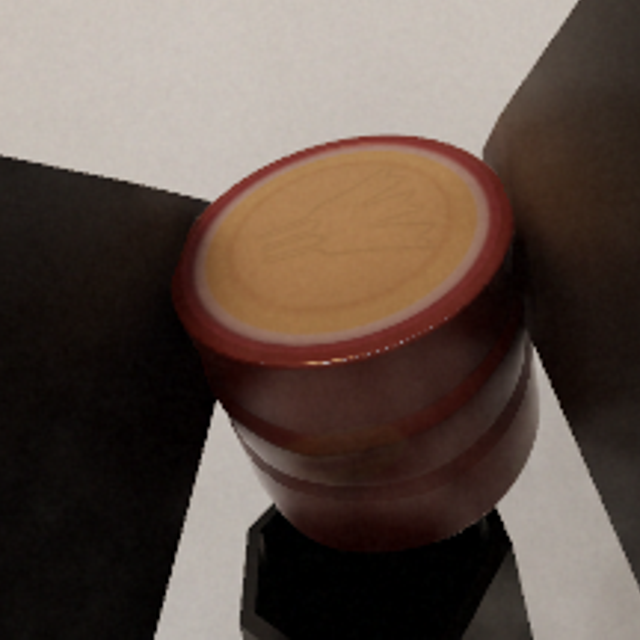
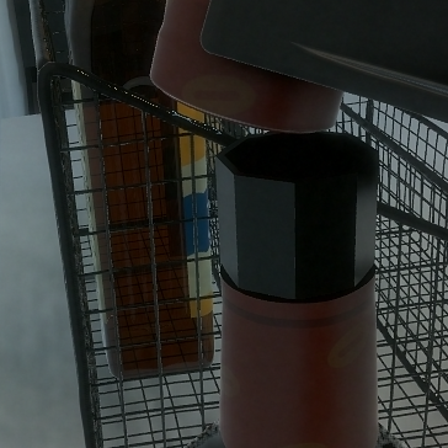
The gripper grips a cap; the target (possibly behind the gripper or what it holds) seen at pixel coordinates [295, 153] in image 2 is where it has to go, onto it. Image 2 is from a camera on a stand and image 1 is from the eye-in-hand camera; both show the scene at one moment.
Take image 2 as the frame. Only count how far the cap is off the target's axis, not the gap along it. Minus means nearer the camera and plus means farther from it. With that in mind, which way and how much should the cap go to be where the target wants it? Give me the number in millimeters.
-2.2 mm
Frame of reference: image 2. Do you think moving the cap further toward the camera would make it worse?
No
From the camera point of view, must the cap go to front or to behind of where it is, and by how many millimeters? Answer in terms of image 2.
To front, 2.2 mm
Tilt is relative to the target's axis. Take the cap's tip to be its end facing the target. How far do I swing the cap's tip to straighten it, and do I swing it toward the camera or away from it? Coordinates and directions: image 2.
4°, away from the camera
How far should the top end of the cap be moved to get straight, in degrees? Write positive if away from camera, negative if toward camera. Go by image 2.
-4°
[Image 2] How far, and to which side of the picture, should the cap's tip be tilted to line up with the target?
18° to the right
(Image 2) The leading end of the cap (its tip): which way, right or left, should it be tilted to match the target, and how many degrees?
Right, 18°
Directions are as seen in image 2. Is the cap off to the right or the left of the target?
It's off to the left.
